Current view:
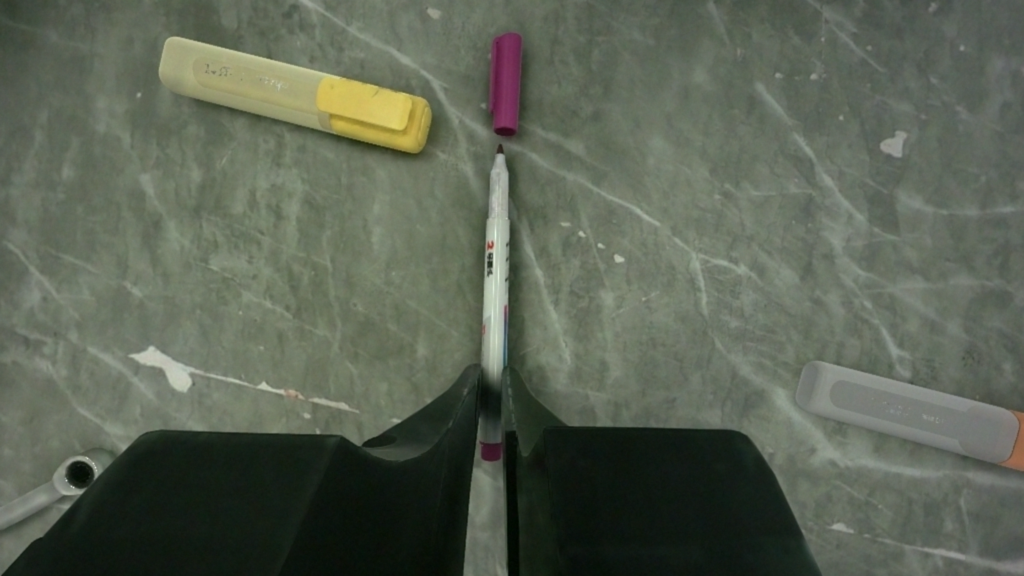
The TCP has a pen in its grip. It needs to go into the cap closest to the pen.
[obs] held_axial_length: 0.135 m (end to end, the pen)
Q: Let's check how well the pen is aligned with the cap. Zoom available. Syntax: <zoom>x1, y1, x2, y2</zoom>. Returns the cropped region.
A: <zoom>450, 120, 580, 250</zoom>
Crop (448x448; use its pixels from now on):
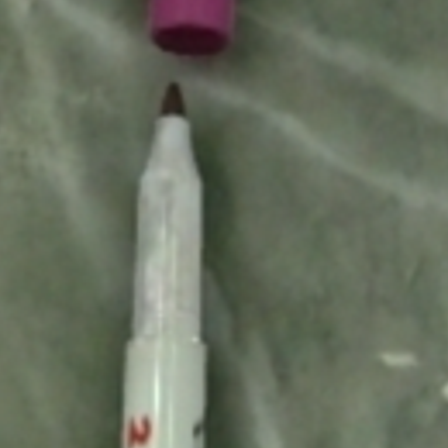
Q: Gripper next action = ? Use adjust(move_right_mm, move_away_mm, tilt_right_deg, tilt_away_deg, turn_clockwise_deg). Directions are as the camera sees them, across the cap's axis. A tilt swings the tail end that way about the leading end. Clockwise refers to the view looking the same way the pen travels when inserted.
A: adjust(1.9, 2.0, -1, 7, 0)
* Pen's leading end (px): (173, 82)
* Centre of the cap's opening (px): (190, 41)
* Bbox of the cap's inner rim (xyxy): [155, 25, 225, 55]
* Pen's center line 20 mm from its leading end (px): (169, 231)
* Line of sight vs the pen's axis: 61.9°
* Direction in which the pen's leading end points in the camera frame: [0.02, -1.00, 0.09]
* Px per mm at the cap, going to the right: 7.6
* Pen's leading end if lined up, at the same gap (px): (188, 89)
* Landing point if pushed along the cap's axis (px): (175, 33)
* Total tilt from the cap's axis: 7.0°
